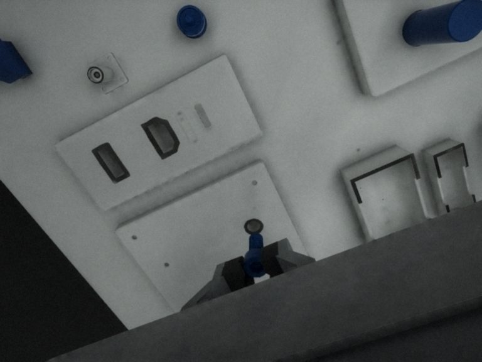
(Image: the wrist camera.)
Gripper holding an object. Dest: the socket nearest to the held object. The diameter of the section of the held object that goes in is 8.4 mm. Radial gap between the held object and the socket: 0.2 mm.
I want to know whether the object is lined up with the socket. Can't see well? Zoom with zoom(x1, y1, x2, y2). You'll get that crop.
zoom(200, 190, 300, 290)
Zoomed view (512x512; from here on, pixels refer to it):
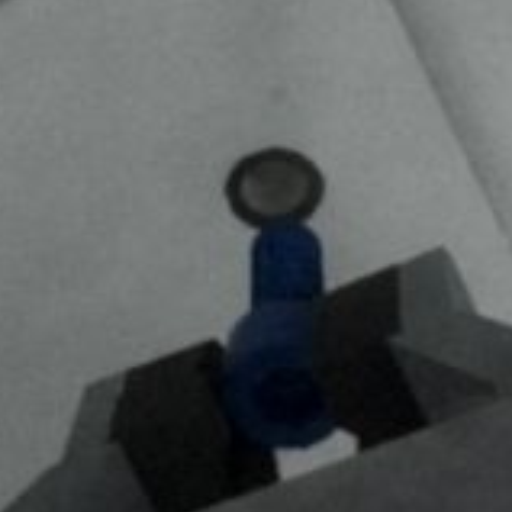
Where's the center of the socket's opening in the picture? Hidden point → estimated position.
(274, 190)
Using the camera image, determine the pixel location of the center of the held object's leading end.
(286, 249)
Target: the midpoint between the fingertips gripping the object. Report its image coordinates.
(296, 365)
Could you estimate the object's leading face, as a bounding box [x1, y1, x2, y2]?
[251, 218, 321, 280]
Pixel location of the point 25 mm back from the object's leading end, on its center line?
(286, 376)
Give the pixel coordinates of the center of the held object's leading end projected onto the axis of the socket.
(285, 285)
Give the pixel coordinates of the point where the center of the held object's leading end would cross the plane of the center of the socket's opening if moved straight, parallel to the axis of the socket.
(275, 157)
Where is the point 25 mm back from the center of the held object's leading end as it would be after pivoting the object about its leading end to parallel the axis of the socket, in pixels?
(302, 383)
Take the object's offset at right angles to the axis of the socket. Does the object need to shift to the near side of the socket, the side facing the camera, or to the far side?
far
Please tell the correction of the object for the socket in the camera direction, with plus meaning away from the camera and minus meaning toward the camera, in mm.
+5 mm
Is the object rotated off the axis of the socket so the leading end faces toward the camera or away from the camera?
Away
